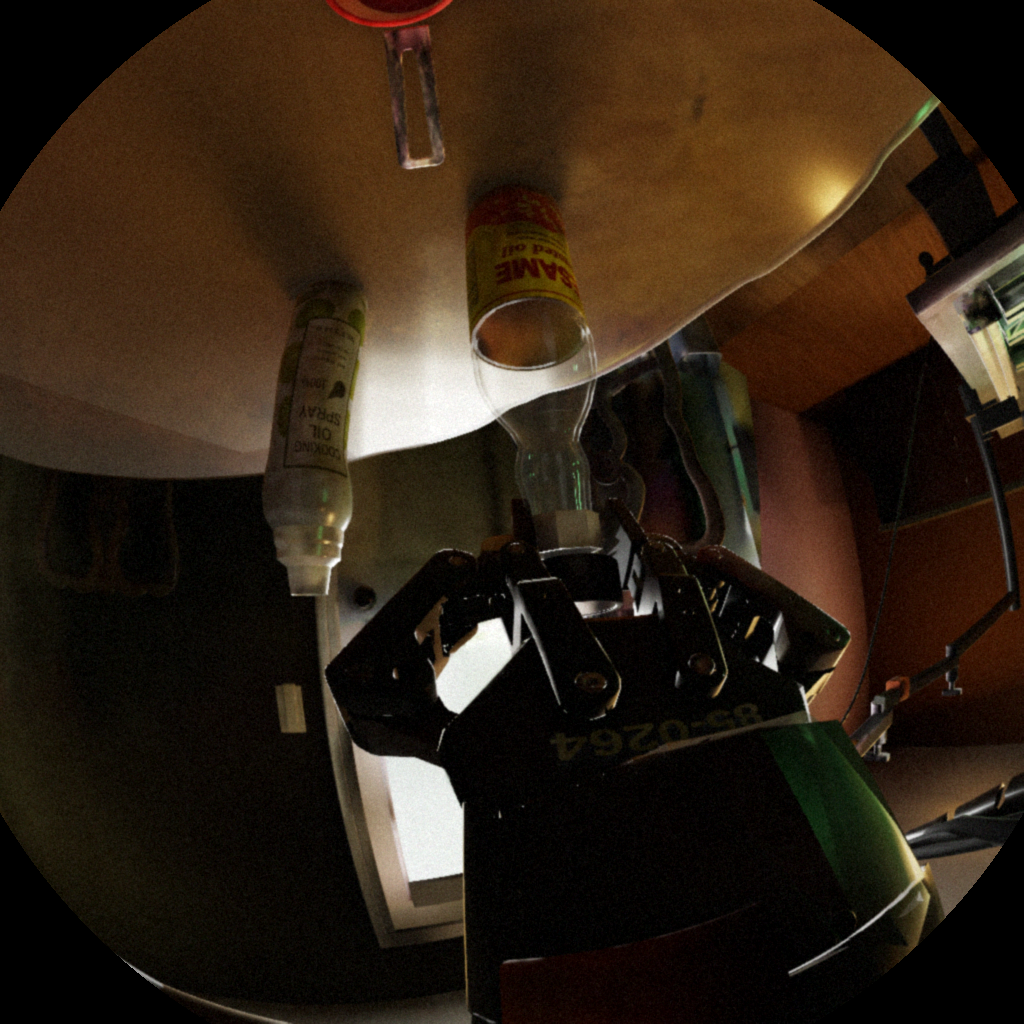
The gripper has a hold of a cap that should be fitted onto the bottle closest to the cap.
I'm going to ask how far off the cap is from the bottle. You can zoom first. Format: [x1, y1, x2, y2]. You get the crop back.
[490, 520, 640, 670]
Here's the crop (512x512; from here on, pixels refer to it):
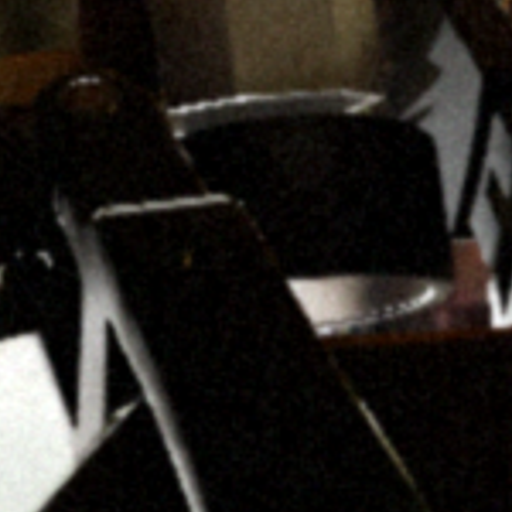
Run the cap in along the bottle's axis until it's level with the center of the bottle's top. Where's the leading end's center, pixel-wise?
(275, 111)
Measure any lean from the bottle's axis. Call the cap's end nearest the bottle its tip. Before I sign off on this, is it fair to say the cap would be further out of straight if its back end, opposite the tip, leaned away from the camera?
No
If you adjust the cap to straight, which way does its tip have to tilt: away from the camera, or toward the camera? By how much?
Toward the camera, 11 degrees
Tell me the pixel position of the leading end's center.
(281, 159)
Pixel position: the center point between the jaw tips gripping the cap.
(252, 4)
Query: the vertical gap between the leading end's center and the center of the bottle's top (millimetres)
5.4 mm
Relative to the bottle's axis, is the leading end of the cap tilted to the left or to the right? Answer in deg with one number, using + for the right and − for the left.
1
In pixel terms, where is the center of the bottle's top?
(252, 114)
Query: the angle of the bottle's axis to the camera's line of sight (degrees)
83°
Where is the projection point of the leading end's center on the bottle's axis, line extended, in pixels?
(257, 162)
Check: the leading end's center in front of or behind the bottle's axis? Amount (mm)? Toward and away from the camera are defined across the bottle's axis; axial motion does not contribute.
Hard to tell from this view: probably between 7.0 mm in front and 7.0 mm behind. A closer look or another angle would help.
